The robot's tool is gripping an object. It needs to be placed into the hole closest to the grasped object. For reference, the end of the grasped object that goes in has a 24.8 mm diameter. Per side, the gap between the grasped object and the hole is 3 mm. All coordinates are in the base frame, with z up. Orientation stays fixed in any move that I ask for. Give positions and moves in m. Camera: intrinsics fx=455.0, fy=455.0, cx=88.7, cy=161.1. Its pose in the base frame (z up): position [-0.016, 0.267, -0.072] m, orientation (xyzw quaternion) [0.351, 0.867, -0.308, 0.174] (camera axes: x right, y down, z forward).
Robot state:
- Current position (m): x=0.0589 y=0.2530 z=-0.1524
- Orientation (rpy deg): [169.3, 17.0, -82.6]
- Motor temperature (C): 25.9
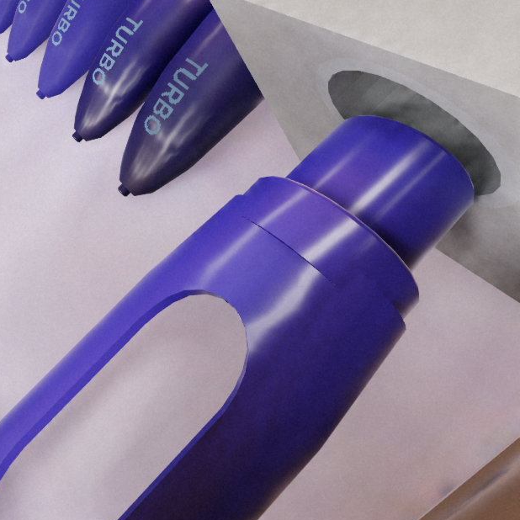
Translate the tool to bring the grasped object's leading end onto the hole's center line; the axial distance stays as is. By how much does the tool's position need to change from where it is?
x=0.0000 y=-0.0016 z=0.0054
